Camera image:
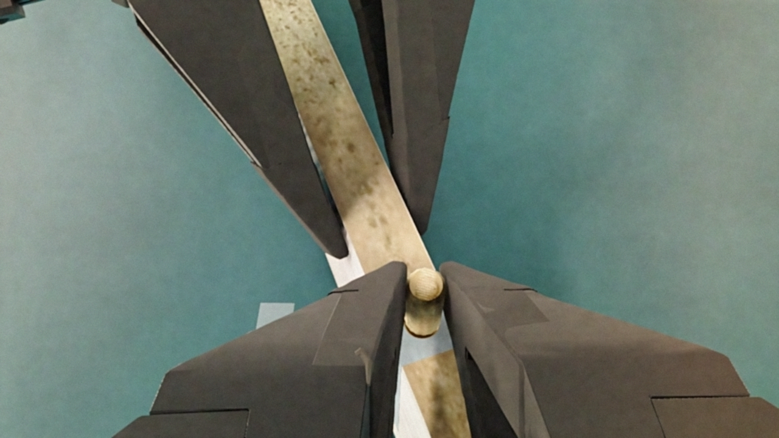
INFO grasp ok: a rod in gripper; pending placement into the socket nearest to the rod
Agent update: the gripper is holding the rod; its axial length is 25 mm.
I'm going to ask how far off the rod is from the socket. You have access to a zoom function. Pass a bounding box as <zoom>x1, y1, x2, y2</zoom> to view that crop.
<zoom>340, 240, 510, 410</zoom>
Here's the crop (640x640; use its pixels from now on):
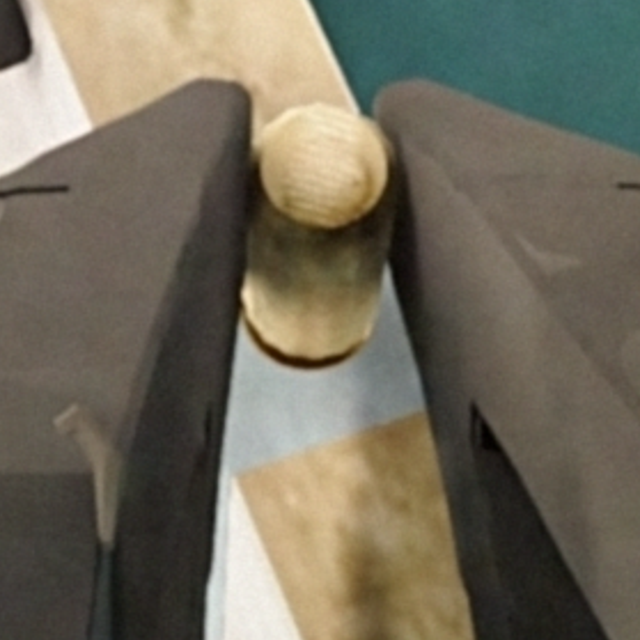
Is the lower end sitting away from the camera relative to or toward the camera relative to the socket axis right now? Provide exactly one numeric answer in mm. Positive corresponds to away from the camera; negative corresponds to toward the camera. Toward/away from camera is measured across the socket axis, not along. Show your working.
Lower end at [311, 298], socket at [307, 311]
Gap along the axis ≈ 5.3 mm
Pushed straight in, it lands at [309, 339]
Its miss has a component of 28.0 px toward the camera
Scale that way ≈ 14.87 px/mm
Offset = 28.0 / 14.87 = 1.9 mm
Answer: -1.9
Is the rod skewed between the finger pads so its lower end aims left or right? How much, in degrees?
0 degrees
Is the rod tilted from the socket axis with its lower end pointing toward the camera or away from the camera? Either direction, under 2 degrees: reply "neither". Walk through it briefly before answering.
If it were straight, the rod would be seen about 28° from end-on
It's seen about 16° from end-on
Its rear end leans 28 - 16 = 12° toward the camera, so its lower end points away from the camera
Answer: away
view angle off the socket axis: 27 degrees
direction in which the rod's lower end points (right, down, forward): [0.01, 0.38, 0.92]
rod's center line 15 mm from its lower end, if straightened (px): [318, 171]
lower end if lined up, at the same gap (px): [310, 270]
